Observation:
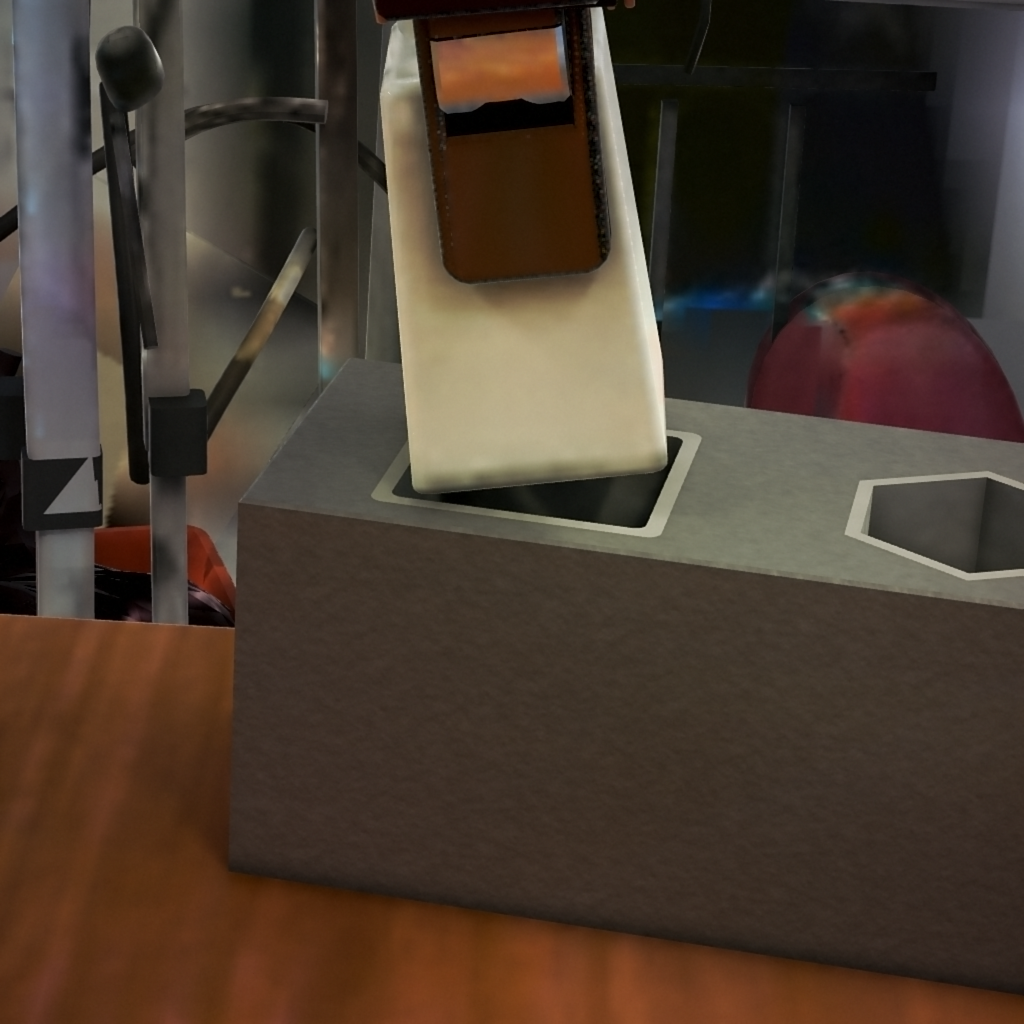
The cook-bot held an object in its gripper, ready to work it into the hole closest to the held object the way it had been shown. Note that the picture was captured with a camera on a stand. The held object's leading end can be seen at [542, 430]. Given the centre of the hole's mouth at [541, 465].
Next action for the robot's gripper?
Tilt the object's upper end 10.0 deg right and 4.9 deg farther from the camera, pivoting on its bottom. Roll it 10.3 deg clockwise, as seen from its upper end. Then push it straight in.
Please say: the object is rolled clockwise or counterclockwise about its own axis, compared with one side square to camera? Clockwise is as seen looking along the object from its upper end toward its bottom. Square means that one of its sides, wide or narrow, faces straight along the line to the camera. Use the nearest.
clockwise
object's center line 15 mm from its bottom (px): [529, 333]
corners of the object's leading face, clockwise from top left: [425, 389], [663, 365], [668, 474], [413, 499]
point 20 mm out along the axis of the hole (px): [550, 331]
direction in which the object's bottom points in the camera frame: [0.12, 0.88, 0.46]
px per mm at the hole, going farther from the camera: 2.7
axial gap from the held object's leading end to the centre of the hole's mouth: 5.2 mm
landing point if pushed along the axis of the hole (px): [540, 464]
